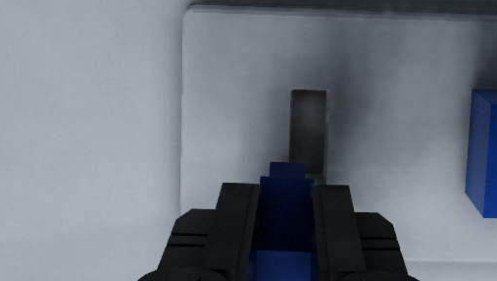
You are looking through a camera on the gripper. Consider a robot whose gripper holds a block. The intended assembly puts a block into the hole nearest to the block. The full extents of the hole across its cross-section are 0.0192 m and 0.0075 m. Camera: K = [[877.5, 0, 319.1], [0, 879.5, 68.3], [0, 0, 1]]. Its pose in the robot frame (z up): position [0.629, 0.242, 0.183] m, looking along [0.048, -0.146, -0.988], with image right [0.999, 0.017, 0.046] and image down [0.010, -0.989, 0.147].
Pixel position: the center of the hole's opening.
(308, 139)
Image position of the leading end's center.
(285, 205)
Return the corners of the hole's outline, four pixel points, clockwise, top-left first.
(289, 90), (328, 91), (326, 187), (288, 186)
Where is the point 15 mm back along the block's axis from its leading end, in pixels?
(284, 244)
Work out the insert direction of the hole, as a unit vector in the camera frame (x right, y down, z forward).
[-0.05, -0.15, 0.99]
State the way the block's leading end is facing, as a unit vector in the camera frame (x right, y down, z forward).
[-0.02, -0.31, 0.95]
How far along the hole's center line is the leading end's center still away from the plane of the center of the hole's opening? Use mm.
Hard to tell from nearly end-on: about 0 to 8 mm. A look from the side would settle it.
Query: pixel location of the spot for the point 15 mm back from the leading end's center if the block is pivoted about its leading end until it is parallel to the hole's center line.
(286, 231)
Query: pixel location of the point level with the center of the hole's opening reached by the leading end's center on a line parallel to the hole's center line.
(285, 201)
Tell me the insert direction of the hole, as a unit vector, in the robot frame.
[0.00, 0.00, -1.00]
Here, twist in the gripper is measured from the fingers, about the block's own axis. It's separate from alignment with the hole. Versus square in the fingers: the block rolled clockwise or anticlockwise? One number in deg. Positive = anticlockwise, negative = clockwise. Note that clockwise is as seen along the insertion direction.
-1
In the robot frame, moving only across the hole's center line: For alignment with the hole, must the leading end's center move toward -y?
No
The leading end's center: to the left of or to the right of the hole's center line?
Left
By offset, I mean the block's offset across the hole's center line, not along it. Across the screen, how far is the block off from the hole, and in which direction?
5.5 mm to the left
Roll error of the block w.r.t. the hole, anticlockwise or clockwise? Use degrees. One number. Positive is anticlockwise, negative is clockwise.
-2
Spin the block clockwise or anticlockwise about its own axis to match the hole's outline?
Anticlockwise
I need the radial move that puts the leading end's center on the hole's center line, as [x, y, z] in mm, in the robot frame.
[4.4, 12.6, 0.0]
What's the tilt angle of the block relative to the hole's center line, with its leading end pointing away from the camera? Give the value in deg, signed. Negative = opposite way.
-10
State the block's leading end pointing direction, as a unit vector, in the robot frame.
[0.02, 0.17, -0.98]
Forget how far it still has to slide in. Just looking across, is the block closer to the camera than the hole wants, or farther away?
farther away
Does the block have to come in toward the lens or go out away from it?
in
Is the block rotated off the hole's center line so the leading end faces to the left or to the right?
Right
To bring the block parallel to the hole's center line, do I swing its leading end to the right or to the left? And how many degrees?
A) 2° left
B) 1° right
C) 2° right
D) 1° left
A
